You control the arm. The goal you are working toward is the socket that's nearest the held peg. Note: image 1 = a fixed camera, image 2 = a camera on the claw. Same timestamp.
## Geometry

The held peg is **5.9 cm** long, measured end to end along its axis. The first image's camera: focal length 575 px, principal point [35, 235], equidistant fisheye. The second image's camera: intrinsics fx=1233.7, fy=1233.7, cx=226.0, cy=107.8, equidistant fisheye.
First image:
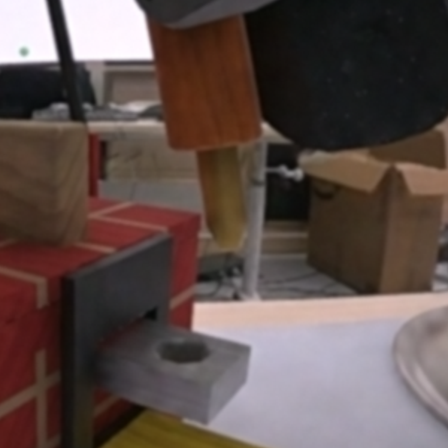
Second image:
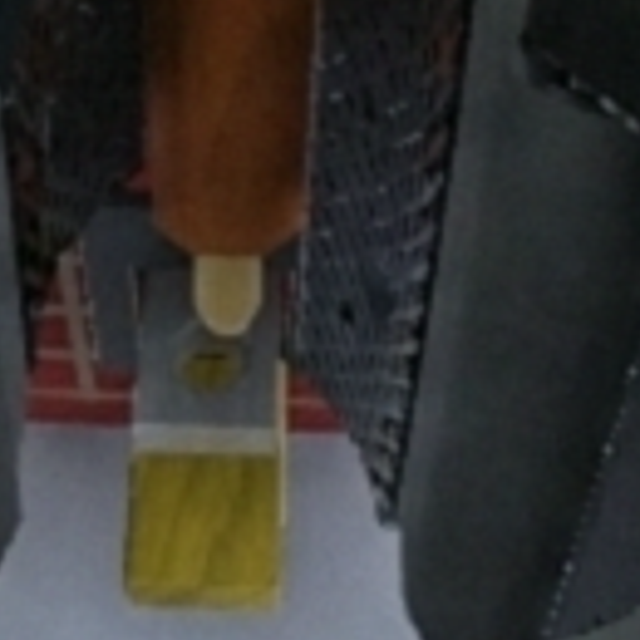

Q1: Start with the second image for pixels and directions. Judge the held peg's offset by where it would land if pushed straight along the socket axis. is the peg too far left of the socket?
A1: no
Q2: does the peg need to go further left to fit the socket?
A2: yes
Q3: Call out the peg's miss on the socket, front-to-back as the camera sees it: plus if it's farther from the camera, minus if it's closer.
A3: -5.9 mm
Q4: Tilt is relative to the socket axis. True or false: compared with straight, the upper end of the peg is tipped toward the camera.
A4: False
